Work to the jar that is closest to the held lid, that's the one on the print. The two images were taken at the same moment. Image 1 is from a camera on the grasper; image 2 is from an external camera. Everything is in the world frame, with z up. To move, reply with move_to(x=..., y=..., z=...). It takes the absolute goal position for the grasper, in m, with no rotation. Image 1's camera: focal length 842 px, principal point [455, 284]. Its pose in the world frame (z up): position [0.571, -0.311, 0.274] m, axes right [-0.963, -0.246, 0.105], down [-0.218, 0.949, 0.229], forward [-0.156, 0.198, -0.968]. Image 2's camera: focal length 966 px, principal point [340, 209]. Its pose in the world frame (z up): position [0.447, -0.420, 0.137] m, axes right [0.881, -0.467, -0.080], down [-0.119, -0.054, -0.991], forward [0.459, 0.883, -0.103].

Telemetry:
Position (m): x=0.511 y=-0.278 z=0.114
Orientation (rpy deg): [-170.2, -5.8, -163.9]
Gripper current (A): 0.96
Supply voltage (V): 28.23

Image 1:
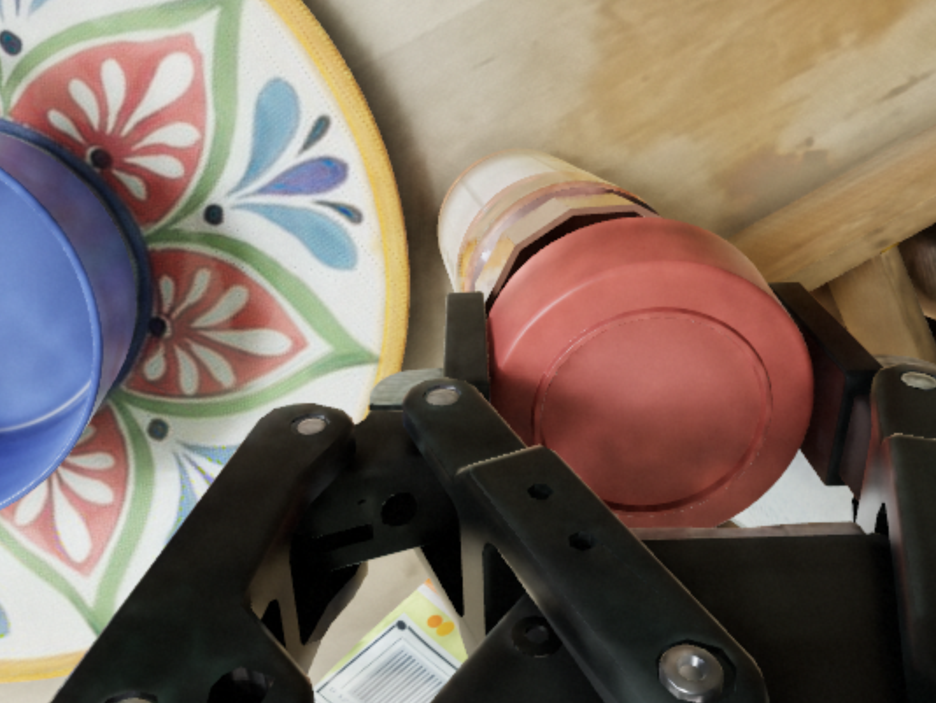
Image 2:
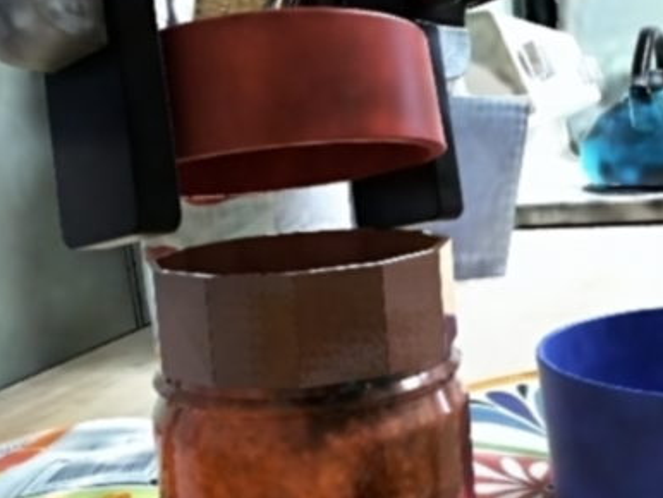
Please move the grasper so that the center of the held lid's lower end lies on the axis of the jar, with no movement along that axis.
move_to(x=0.513, y=-0.281, z=0.114)
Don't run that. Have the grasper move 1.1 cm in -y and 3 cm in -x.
move_to(x=0.481, y=-0.289, z=0.114)
